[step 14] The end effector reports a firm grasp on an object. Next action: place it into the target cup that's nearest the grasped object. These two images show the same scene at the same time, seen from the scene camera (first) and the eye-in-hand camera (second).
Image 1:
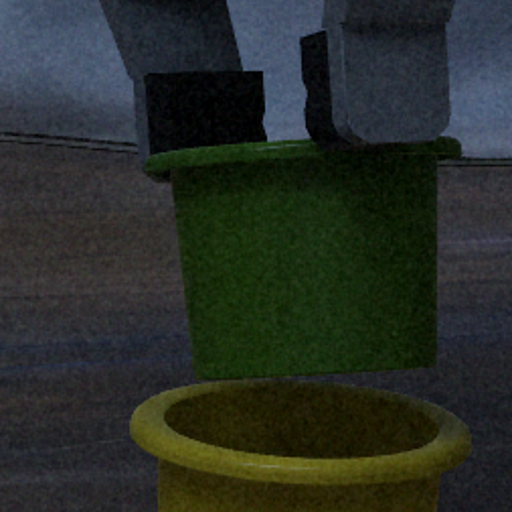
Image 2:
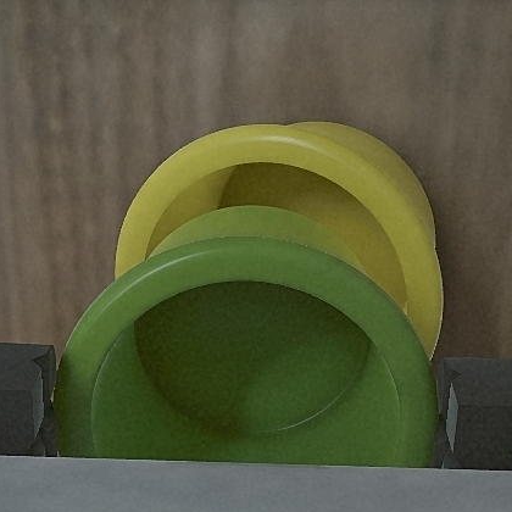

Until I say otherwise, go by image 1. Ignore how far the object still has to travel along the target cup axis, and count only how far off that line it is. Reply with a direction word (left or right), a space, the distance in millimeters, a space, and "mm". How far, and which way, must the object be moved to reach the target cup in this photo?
left 1.9 mm

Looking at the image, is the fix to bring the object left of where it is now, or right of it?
The fix is to bring it left.

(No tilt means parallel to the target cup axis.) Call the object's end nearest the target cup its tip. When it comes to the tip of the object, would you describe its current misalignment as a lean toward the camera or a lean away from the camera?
Toward

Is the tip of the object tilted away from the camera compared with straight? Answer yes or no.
no

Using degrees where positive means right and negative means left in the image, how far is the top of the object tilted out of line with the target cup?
-6°

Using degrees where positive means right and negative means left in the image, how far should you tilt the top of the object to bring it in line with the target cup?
6°

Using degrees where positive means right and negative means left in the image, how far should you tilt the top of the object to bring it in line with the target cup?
6°
